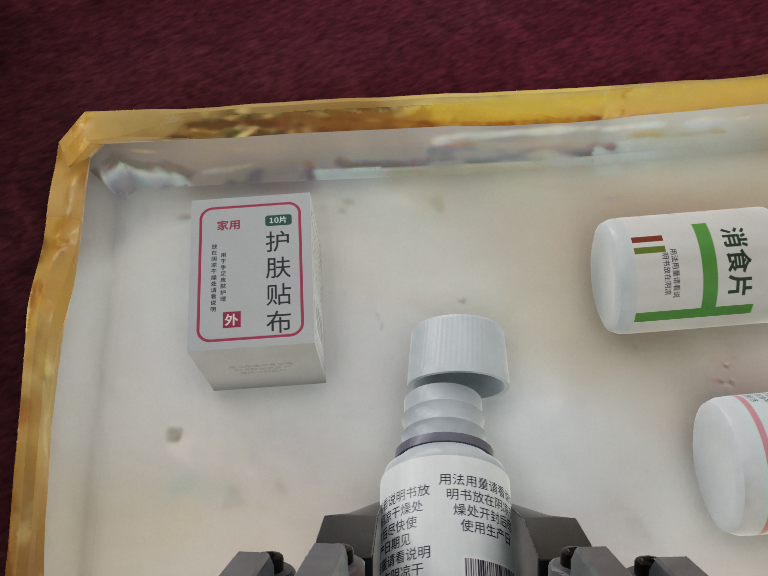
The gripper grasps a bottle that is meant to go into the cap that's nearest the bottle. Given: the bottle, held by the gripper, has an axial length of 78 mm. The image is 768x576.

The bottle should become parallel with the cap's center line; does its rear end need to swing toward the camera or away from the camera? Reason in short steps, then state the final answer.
If it were straight, the bottle would be seen about 73° from end-on
It's seen about 59° from end-on
Its rear end leans 73 - 59 = 14° toward the camera, so its leading end points away from the camera
=> away

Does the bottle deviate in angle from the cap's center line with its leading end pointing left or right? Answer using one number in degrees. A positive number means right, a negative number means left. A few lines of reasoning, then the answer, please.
Leading end at (442, 403)
30 mm back along its center line: (445, 505)
If it were straight, that would be at (443, 514)
The difference has a component of 1.8 px right
At about 3.89 px/mm, that's 1.8 / 3.89 = 0.5 mm
Its rear end leans asin(0.5 / 30) = 1° that way, so its leading end points left
=> -1

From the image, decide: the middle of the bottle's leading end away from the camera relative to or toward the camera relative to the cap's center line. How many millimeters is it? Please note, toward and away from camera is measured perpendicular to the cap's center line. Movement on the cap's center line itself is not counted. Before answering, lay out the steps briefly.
Leading end at (442, 403), cap at (458, 387)
Gap along the axis ≈ 4.6 mm
Pushed straight in, it lands at (442, 387)
Its miss has a component of 0.0 px away from the camera
Scale that way ≈ 1.1 px/mm
Offset = 0.0 / 1.1 = 0.0 mm
=> 0.0 mm

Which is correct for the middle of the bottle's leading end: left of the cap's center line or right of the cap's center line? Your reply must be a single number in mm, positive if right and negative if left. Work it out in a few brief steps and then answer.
Leading end at (442, 403), cap at (458, 387)
Gap along the axis ≈ 4.6 mm
Pushed straight in, it lands at (442, 387)
Its miss has a component of 15.8 px left
Scale that way ≈ 3.61 px/mm
Offset = 15.8 / 3.61 = 4.4 mm
=> -4.4
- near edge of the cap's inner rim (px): (458, 372)
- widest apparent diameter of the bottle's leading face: 78 px
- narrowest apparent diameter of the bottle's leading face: 40 px
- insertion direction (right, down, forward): [0.02, -0.91, 0.41]
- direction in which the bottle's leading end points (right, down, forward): [0.02, -0.79, 0.62]
